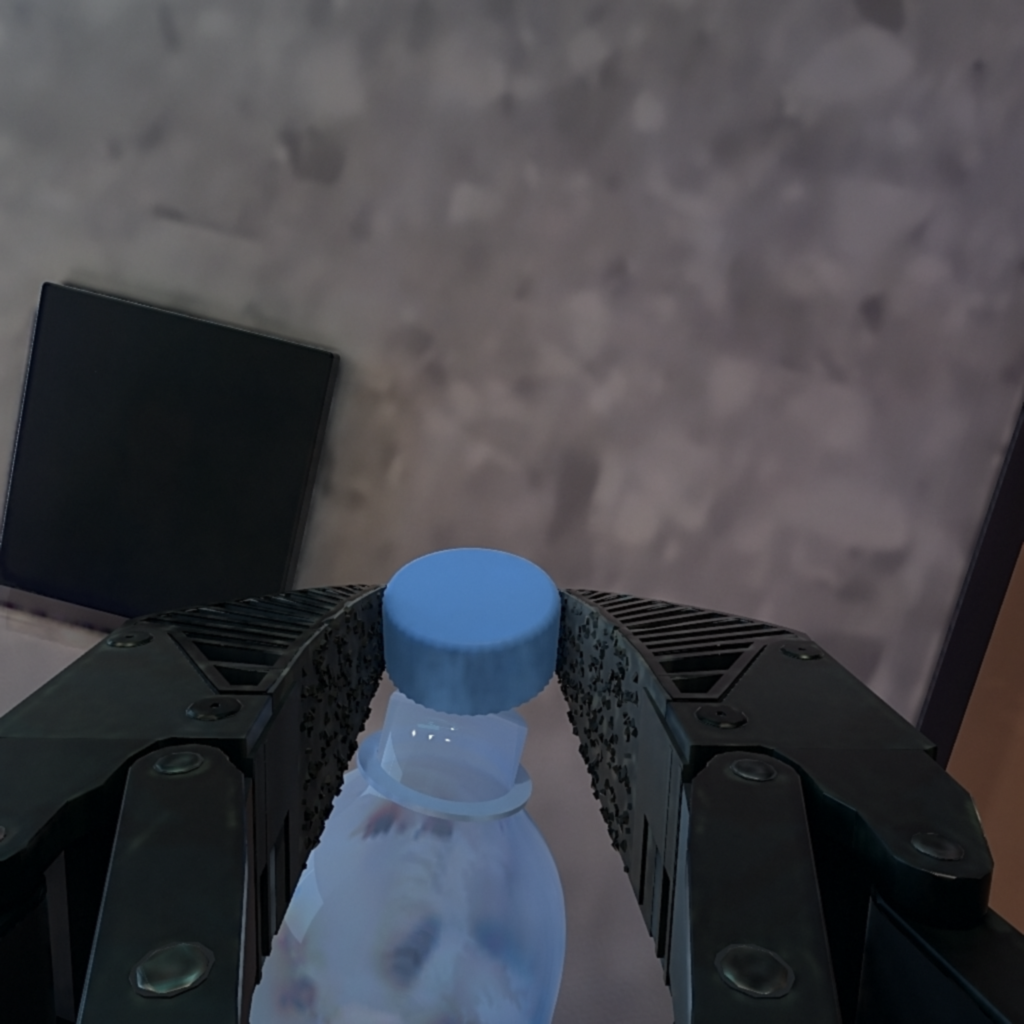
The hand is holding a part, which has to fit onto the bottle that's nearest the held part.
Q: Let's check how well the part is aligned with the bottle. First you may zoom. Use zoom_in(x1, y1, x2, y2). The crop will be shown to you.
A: zoom_in(340, 480, 610, 750)
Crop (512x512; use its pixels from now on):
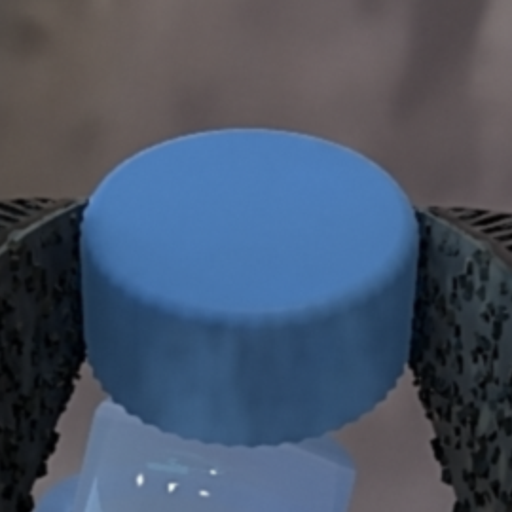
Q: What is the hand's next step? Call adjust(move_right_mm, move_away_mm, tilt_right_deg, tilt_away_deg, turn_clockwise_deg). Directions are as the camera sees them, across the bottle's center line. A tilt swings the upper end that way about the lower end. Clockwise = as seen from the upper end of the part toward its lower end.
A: adjust(0.3, -0.5, 10, 21, 0)
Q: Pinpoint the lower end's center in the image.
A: [248, 334]
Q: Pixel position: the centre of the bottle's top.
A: [225, 441]
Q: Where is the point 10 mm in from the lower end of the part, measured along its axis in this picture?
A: [250, 246]
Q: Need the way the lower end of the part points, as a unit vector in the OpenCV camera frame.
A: [-0.04, 0.87, 0.48]
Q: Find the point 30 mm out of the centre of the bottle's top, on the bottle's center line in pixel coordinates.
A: [300, 138]
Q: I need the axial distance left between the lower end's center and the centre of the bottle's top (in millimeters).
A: 10.6 mm
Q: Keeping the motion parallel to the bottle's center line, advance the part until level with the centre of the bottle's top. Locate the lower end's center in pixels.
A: [223, 438]
